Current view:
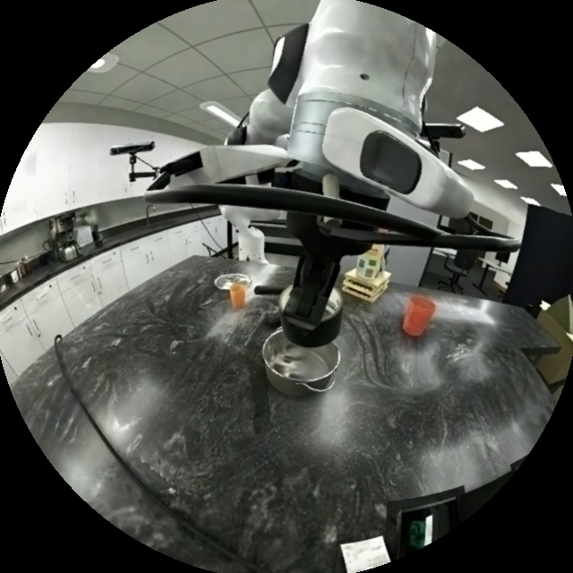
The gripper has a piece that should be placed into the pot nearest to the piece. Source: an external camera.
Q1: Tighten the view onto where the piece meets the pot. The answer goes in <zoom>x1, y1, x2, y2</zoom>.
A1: <zoom>250, 280, 390, 420</zoom>
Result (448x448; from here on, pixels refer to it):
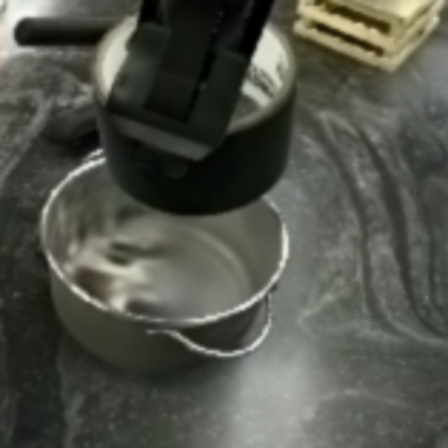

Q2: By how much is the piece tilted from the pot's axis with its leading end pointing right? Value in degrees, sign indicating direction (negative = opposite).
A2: 7

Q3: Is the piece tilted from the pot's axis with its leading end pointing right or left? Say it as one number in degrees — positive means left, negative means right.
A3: -7

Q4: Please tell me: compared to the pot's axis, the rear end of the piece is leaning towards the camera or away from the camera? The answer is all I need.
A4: towards

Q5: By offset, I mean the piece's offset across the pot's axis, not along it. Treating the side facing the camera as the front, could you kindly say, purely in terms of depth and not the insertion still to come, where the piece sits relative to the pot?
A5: Behind it

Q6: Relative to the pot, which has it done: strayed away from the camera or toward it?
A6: away

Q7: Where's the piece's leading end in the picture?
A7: (197, 140)

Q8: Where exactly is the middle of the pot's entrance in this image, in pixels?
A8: (166, 225)

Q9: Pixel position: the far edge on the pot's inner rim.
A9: (178, 154)

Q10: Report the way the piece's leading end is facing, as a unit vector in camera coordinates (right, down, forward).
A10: [0.09, 0.80, 0.59]

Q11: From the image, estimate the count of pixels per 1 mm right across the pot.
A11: 2.0

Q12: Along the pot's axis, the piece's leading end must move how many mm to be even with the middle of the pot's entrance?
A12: 46 mm

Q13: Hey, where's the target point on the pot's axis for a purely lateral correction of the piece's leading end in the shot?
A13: (177, 152)

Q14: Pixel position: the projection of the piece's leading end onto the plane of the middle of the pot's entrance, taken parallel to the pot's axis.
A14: (185, 212)
